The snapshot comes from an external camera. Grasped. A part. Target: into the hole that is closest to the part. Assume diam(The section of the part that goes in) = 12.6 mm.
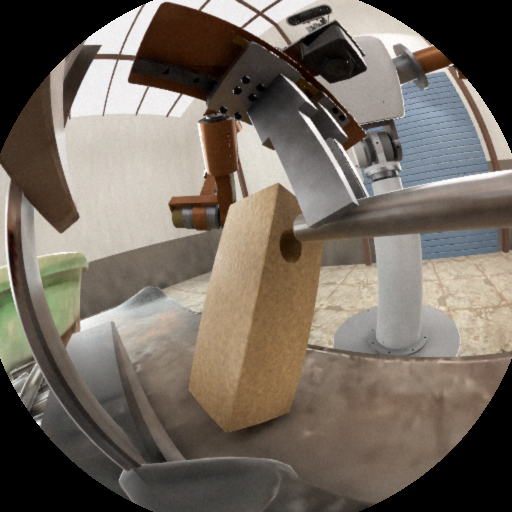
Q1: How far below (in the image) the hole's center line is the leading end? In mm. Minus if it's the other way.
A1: -6.1
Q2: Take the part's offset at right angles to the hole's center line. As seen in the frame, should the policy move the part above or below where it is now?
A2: Below
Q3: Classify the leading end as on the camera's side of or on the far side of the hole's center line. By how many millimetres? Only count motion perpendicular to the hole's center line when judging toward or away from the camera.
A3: 3.6 mm to the camera's side
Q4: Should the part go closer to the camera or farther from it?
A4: Farther
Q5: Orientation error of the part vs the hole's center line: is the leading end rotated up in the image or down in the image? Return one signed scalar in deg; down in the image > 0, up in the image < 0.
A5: 0
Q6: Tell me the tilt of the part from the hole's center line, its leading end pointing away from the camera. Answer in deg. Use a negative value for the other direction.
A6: +1
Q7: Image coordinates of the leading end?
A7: [299, 229]
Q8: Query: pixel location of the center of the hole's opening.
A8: [291, 246]
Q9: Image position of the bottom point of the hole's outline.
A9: [294, 263]
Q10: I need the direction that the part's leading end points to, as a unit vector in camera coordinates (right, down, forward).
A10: [-0.64, 0.06, 0.77]
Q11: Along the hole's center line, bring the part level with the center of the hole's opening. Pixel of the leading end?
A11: [283, 232]
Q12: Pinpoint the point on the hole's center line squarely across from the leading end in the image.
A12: [307, 244]
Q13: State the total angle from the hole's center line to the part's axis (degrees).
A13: 1
